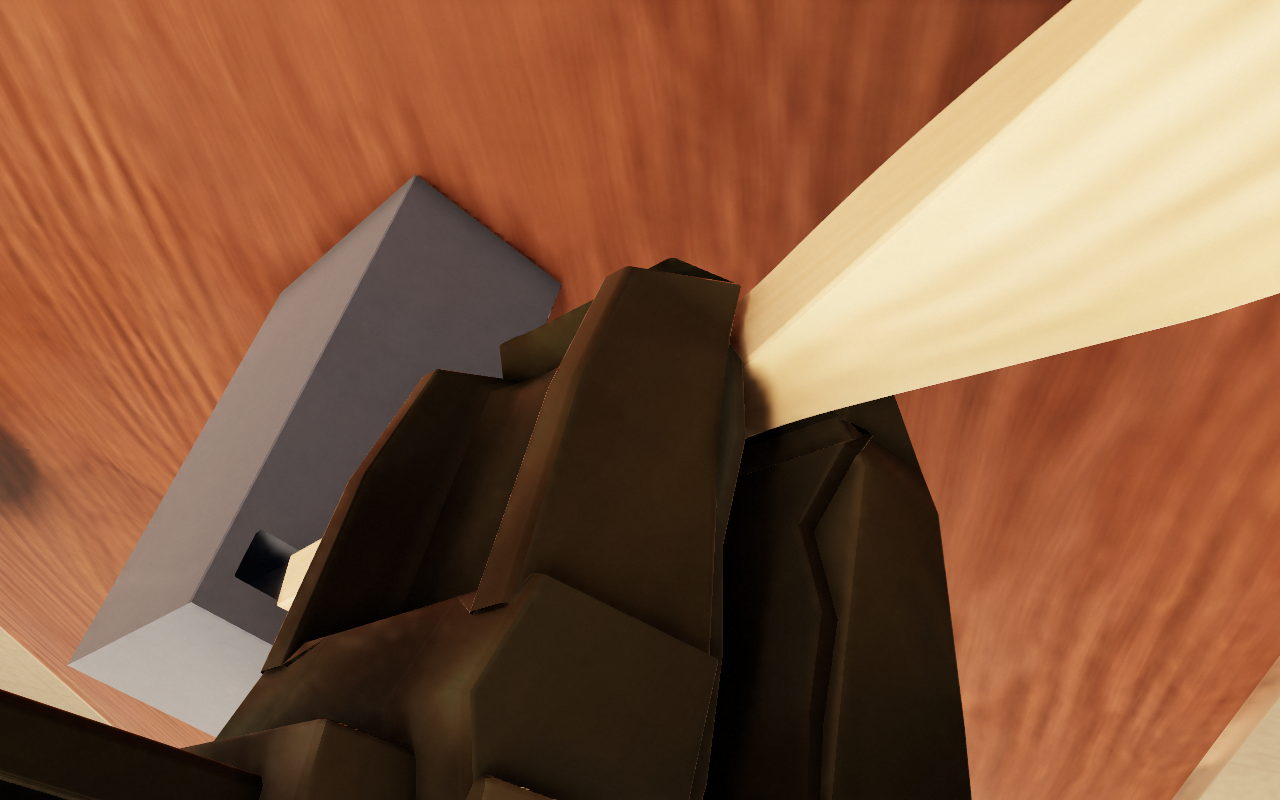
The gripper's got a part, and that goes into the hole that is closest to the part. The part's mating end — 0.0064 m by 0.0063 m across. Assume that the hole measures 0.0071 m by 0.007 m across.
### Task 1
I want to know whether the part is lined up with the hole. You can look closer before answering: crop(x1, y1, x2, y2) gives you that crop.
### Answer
crop(70, 470, 400, 800)
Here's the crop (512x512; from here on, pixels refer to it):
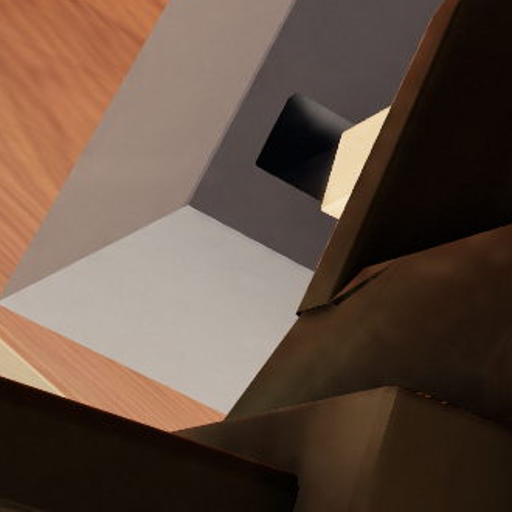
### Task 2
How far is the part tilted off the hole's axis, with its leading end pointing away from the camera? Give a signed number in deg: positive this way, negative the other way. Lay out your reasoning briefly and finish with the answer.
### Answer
Leading end at (370, 187)
10 mm back along its center line: (441, 153)
If it were straight, that would be at (438, 157)
The difference has a component of 4.6 px away from the camera
At about 14.18 px/mm, that's 4.6 / 14.18 = 0.3 mm
Its back end leans asin(0.3 / 10) = 2° that way, so its leading end points toward the camera
So: -2
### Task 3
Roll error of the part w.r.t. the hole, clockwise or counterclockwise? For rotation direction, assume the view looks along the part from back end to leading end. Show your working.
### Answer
Across its leading end, its midline runs from (359, 228) to (382, 147)
Matched to the hole, that would run from (353, 225) to (388, 149)
So it's rolled about 9° counterclockwise
So: counterclockwise
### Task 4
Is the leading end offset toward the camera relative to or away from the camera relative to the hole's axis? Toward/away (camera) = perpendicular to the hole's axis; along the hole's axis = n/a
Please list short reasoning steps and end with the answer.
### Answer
Leading end at (370, 187), hole at (310, 147)
Gap along the axis ≈ 26.8 mm
Pushed straight in, it lands at (222, 253)
Its miss has a component of 124.8 px toward the camera
Scale that way ≈ 12.19 px/mm
Offset = 124.8 / 12.19 = 10.2 mm
So: toward
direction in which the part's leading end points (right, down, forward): [-0.64, 0.32, 0.70]
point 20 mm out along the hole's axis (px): (421, 91)
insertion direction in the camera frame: [-0.62, 0.30, 0.72]
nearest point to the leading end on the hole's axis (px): (463, 70)
